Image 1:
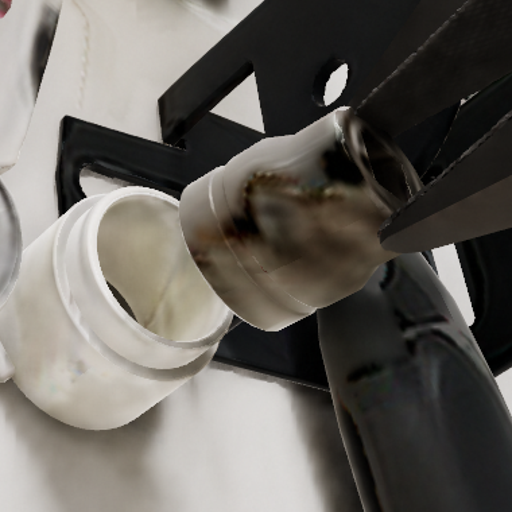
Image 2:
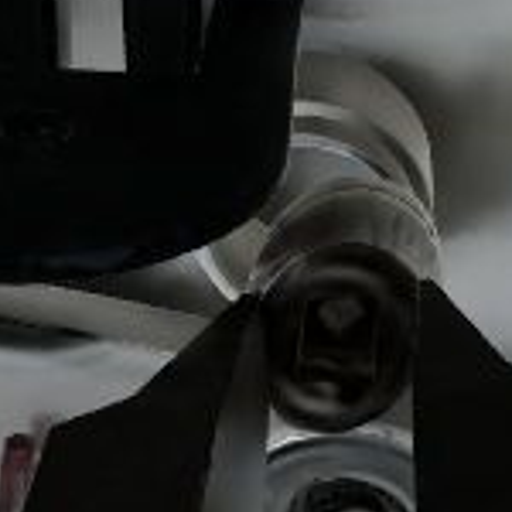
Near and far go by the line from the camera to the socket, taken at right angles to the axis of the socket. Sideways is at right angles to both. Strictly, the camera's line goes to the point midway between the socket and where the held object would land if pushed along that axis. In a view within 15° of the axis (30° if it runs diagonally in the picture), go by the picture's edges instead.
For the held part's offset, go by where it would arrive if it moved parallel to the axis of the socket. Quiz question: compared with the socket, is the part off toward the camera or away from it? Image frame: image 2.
Toward it

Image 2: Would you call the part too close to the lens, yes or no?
Yes

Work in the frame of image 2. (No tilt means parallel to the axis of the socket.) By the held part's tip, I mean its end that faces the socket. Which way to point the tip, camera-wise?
Toward the camera.

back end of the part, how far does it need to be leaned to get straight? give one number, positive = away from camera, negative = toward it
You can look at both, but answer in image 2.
+11°

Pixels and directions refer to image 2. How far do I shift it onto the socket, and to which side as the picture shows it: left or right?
5 mm to the left

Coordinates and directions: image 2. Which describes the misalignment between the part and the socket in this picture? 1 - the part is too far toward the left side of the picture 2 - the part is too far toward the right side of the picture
2
